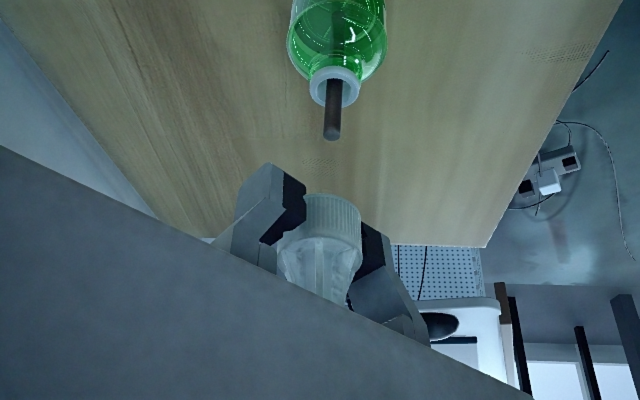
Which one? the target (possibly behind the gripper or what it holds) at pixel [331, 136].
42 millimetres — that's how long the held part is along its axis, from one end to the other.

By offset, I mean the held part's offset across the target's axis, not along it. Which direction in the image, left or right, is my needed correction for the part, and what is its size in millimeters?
Right, 2.6 mm

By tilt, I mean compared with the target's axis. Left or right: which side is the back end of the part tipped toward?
Right

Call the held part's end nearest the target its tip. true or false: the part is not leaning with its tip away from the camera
false

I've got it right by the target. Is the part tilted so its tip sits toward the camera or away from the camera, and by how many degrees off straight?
Tip away from the camera, 11°

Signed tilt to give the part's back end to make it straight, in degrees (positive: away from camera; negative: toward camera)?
+11°
